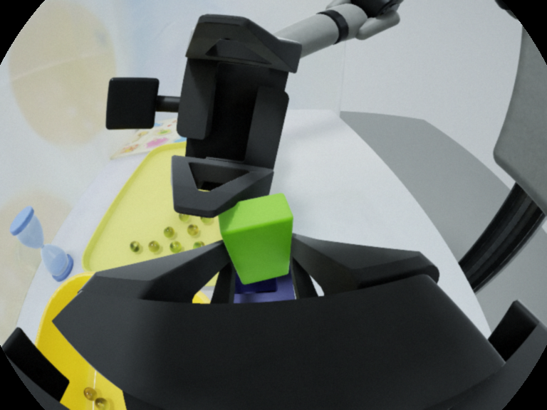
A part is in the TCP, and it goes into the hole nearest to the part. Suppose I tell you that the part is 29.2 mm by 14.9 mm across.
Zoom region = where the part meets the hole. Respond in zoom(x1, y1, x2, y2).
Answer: zoom(170, 150, 360, 340)
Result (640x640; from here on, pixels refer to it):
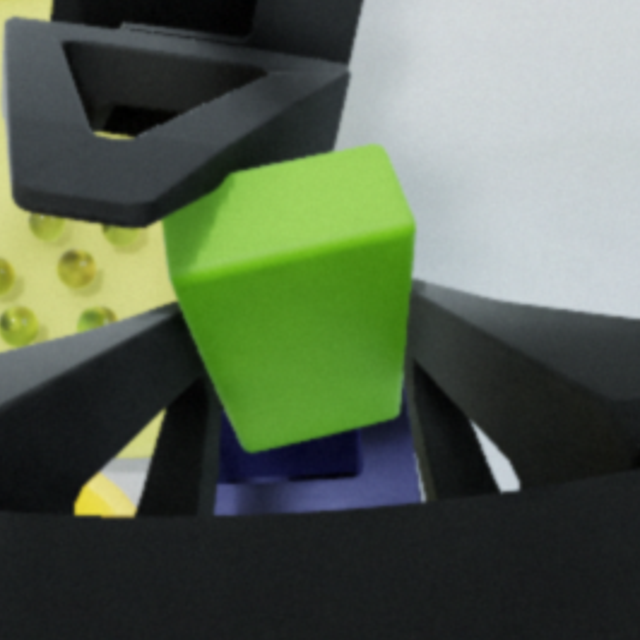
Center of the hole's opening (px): [279, 443]
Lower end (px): [314, 403]
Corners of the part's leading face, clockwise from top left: [230, 386], [379, 351], [401, 419], [245, 456]
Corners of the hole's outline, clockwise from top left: [201, 409], [357, 401], [364, 477], [198, 484]
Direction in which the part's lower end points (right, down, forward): [0.02, 0.65, 0.76]
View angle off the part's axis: 24 deg
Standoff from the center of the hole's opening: 9.5 mm
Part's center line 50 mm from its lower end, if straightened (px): [293, 207]
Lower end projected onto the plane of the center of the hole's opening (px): [317, 427]
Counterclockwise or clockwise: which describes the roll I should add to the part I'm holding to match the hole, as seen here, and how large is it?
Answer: Clockwise, 10°.
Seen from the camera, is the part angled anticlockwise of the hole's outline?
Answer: Yes
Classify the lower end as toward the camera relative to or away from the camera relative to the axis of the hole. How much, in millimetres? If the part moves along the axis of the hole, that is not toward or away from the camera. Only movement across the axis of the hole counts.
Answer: Away, 2.2 mm
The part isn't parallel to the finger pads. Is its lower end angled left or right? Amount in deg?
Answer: 0 deg
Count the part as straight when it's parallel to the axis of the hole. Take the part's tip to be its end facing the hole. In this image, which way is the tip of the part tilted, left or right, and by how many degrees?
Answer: Right, 2 degrees
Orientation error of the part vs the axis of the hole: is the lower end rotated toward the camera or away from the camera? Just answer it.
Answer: Away
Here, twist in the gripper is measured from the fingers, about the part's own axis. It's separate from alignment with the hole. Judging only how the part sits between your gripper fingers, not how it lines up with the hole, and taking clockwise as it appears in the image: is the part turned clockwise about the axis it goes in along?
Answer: No
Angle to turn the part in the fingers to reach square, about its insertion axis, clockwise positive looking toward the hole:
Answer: +10°
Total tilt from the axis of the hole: 7 deg
